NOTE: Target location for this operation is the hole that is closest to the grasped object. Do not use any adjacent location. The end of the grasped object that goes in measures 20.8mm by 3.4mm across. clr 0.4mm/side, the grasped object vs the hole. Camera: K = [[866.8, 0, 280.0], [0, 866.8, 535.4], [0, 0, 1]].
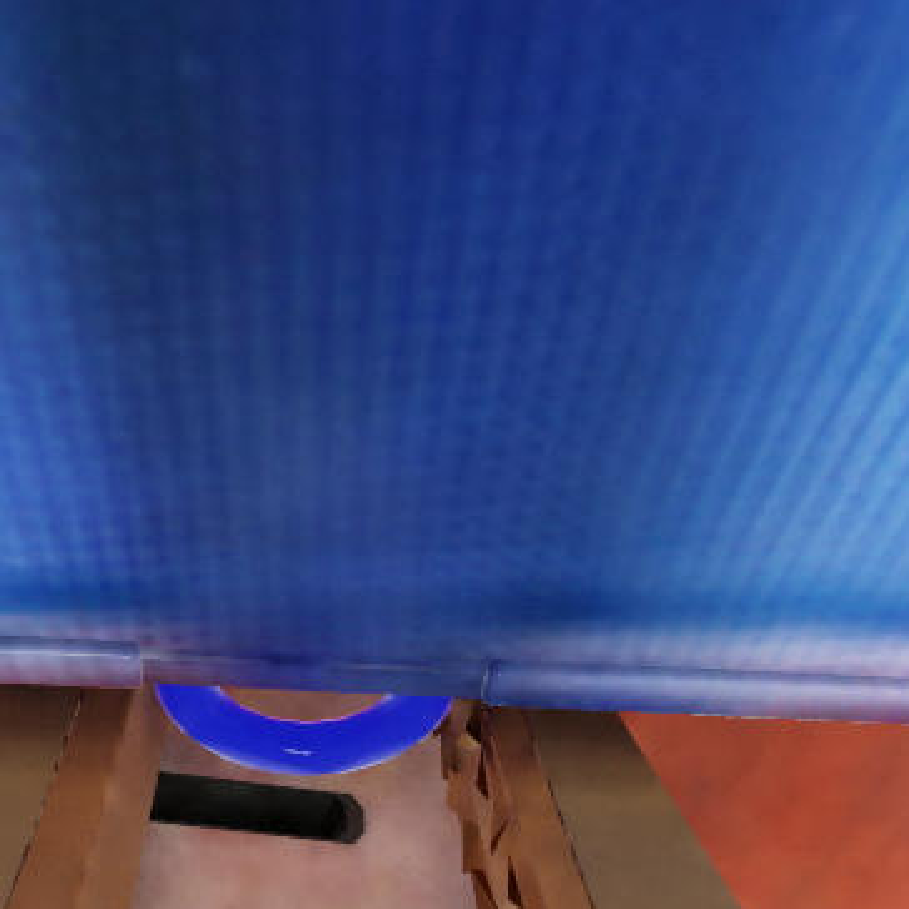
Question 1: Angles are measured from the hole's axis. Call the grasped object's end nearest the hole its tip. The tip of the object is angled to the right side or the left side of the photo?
It is angled to the right side.
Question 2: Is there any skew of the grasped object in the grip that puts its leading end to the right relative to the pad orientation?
No
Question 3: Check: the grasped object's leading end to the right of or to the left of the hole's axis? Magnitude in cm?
0.47 cm right
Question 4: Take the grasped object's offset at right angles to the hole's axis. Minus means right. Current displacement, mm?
-4.7 mm
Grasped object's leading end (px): [297, 762]
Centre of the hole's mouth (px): [221, 803]
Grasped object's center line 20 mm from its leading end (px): [313, 576]
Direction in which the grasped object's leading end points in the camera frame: [-0.04, 0.75, 0.66]
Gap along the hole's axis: 0.87 cm
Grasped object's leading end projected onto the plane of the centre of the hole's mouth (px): [275, 819]
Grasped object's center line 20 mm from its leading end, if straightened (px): [366, 584]
